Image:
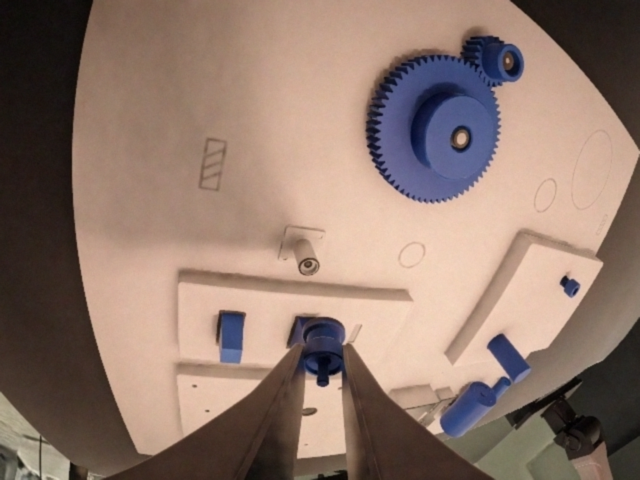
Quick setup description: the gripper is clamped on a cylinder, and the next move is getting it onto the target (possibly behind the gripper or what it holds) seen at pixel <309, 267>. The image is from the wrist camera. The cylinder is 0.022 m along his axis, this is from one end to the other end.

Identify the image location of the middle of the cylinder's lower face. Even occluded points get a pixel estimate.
[324, 330]
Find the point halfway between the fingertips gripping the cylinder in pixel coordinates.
[321, 351]
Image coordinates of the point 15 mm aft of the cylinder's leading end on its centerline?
[323, 365]
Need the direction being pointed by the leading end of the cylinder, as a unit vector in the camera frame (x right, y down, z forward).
[0.03, -0.49, 0.87]
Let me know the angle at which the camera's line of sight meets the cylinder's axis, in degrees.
46
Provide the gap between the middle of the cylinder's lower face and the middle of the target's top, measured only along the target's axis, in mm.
24.7
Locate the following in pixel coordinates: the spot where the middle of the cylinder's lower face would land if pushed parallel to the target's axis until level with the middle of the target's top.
[309, 287]
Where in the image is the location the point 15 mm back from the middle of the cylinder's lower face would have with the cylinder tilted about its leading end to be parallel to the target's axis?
[335, 364]
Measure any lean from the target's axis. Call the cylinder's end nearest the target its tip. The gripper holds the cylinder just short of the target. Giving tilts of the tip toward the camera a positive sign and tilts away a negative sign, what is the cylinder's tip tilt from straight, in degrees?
-4°
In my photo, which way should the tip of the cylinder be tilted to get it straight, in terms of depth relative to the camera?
Toward the camera
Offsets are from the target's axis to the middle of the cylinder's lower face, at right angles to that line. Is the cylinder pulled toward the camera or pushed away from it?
pushed
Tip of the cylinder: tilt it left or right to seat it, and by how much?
Left by 14°
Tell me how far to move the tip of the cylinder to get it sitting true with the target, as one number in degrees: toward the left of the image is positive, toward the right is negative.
14°
